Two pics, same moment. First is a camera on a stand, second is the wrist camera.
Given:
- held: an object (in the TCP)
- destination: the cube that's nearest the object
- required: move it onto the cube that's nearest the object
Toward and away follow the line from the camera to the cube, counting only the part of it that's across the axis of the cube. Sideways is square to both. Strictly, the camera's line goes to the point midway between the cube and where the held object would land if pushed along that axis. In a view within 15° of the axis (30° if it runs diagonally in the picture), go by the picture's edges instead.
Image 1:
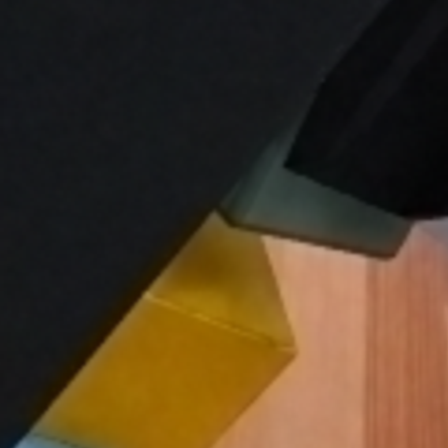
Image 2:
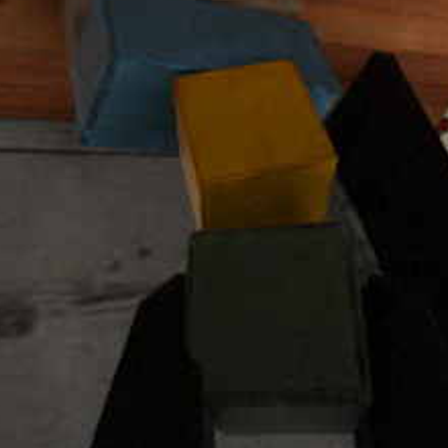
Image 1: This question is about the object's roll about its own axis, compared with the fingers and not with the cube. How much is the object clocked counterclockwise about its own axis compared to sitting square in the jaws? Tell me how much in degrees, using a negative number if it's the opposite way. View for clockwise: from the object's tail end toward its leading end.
8
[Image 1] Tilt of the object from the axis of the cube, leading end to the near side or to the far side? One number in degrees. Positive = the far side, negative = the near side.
-9
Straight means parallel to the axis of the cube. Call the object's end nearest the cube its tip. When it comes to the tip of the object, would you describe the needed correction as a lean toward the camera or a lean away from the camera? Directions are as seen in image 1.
Away
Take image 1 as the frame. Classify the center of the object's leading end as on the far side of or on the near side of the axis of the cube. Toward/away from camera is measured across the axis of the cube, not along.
far side
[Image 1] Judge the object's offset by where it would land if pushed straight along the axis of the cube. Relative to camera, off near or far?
Far
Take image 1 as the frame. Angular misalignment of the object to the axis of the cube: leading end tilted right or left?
right
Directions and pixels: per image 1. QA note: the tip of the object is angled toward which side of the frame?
Right
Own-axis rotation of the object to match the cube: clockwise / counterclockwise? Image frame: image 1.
clockwise
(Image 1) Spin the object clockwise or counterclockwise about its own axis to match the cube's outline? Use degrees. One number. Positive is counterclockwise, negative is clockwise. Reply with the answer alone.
-12
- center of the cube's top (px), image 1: [203, 251]
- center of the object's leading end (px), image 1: [258, 195]
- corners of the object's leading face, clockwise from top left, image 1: [121, 123], [284, 165], [395, 267], [226, 231]
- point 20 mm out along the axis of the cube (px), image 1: [291, 150]
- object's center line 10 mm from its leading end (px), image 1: [291, 130]
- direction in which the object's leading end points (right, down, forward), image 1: [-0.42, 0.84, 0.34]
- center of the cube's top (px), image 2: [267, 211]
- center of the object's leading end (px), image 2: [278, 256]
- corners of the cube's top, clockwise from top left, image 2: [198, 186], [340, 157], [324, 231], [203, 258]
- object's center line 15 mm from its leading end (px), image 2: [281, 336]
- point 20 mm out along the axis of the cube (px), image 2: [297, 301]
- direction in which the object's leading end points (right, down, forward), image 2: [0.03, -0.80, 0.60]
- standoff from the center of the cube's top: 11 mm
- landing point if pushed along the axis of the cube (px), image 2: [262, 208]
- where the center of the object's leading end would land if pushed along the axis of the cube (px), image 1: [210, 249]
